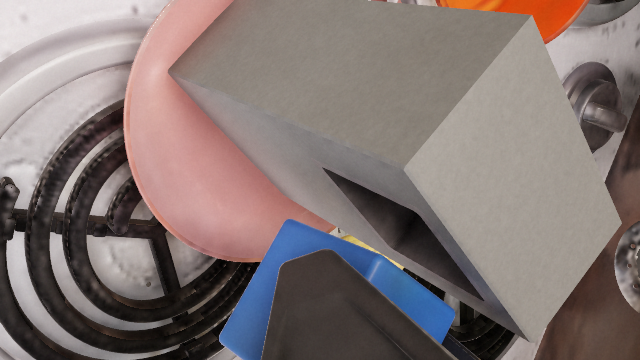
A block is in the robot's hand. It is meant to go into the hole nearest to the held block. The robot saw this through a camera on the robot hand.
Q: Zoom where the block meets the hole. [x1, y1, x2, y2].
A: [180, 10, 530, 360]
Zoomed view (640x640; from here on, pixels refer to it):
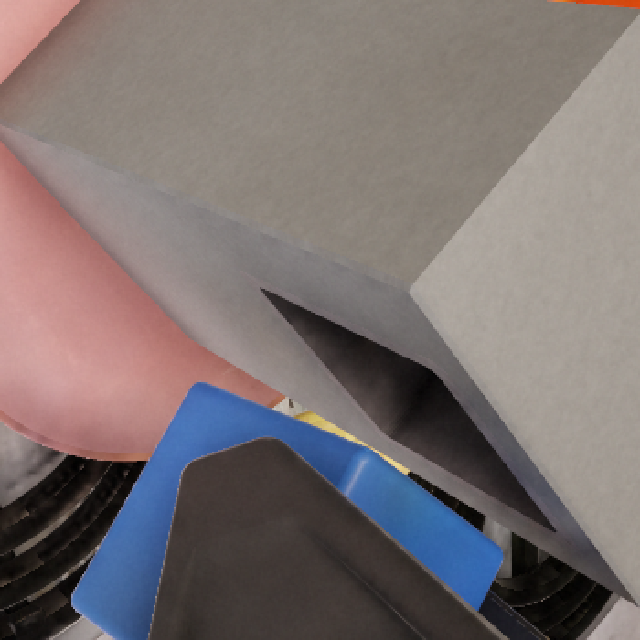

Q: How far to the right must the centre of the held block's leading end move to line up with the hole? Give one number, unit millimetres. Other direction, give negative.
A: 0.9

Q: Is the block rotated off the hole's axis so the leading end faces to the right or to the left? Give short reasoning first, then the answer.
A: Leading end at (350, 462)
10 mm back along its center line: (309, 540)
If it were straight, that would be at (295, 530)
The difference has a component of 17.3 px to the right
At about 8.94 px/mm, that's 17.3 / 8.94 = 1.9 mm
Its tail end leans asin(1.9 / 10) = 11° that way, so its leading end points to the left
So: Left

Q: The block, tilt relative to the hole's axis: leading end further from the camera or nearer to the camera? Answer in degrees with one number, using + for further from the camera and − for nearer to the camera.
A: -1

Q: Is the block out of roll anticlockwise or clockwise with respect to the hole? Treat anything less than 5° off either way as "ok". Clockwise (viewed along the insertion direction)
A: ok

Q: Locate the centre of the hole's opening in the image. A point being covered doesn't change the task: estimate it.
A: (405, 408)

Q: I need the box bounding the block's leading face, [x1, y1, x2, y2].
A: [192, 374, 511, 552]

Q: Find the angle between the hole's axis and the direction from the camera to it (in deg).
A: 78°

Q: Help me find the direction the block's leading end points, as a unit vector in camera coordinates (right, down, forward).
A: [0.48, -0.85, 0.19]

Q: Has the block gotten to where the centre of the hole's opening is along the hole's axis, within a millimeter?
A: No

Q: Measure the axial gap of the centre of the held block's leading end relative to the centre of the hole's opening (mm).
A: 9.5 mm

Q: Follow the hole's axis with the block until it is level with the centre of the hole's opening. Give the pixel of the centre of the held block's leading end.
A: (402, 400)

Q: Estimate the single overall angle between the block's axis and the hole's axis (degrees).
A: 11°
